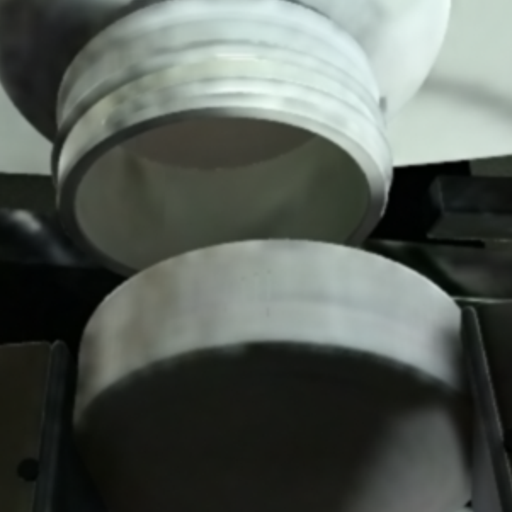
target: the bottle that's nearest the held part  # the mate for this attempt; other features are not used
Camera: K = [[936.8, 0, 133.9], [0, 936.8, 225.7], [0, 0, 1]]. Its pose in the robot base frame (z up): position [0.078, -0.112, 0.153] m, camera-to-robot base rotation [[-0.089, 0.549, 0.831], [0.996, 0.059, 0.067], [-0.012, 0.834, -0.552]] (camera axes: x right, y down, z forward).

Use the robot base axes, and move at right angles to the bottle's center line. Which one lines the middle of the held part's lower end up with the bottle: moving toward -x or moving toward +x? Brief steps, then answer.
Move to the right ≈ -4.4 mm, along [-0.22, 0.98, 0.00]
Move away from the viewer ≈ -6.5 mm, along [0.98, 0.22, 0.00]
x: -4.4 × -0.22 + -6.5 × 0.98 = -5.4 mm
=> -x
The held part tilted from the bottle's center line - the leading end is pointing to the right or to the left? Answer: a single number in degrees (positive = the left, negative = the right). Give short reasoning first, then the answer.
Leading end at (272, 370)
10 mm back along its center line: (275, 456)
If it were straight, that would be at (279, 465)
The difference has a component of 4.1 px to the left
At about 10.49 px/mm, that's 4.1 / 10.49 = 0.4 mm
Its back end leans asin(0.4 / 10) = 2° that way, so its leading end points to the right
=> -2
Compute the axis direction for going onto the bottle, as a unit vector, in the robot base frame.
[0.00, 0.00, -1.00]
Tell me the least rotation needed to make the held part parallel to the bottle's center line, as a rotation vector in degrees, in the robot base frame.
[-5, 10, 0]
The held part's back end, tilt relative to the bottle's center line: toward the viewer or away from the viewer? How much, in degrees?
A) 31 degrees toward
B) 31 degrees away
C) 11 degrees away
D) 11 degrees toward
D
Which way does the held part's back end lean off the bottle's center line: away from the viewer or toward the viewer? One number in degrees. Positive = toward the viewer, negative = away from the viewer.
11
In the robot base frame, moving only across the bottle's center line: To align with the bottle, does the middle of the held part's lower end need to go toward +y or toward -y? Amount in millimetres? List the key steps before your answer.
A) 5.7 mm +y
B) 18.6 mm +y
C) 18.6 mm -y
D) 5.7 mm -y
Move to the right ≈ -4.4 mm, along [-0.22, 0.98, 0.00]
Move away from the viewer ≈ -6.5 mm, along [0.98, 0.22, 0.00]
y: -4.4 × 0.98 + -6.5 × 0.22 = -5.7 mm
=> D
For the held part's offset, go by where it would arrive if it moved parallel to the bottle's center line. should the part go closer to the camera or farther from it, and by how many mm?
closer to the camera, 6.5 mm
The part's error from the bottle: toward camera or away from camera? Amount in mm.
Away from camera, 6.5 mm.
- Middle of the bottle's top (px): (220, 212)
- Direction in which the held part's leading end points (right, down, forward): [0.07, -0.72, 0.69]
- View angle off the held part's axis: 55 degrees
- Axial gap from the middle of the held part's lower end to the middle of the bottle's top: 15.7 mm
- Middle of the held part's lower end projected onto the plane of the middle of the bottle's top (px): (262, 242)
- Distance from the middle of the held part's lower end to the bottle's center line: 7.8 mm
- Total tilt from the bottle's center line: 11 degrees
